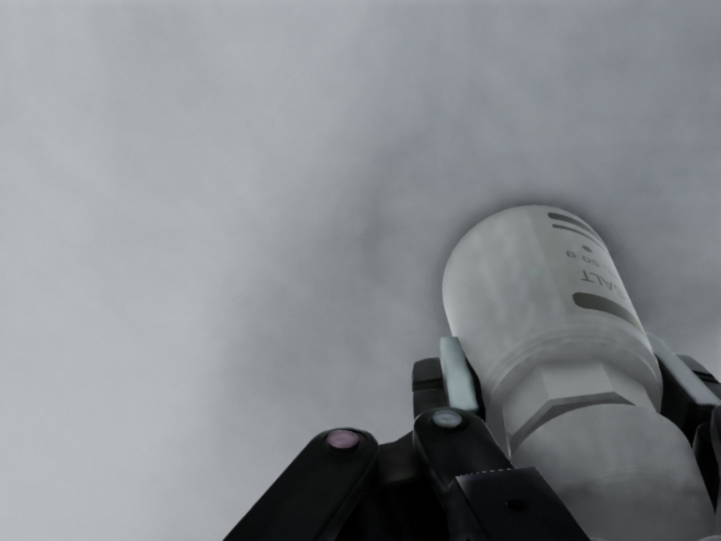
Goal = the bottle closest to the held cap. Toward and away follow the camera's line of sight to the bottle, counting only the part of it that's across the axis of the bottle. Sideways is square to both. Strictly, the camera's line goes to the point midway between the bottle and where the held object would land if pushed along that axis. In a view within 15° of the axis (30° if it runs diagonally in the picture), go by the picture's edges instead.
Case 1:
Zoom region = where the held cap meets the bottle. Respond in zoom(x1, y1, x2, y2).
zoom(431, 251, 721, 541)
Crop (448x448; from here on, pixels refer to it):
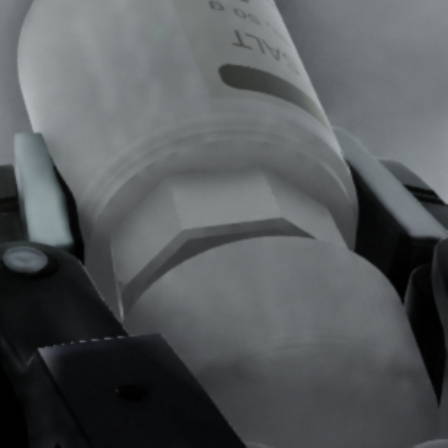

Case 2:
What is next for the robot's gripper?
Shift the held cap 2.4 mm nearer to the camera. Then guide it straight on.
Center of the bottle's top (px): (239, 313)
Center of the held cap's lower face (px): (257, 358)
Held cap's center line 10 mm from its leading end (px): (283, 426)
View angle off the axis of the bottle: 43°
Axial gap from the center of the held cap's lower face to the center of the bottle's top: 4.9 mm
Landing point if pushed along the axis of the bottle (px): (246, 328)
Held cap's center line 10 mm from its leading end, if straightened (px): (280, 427)
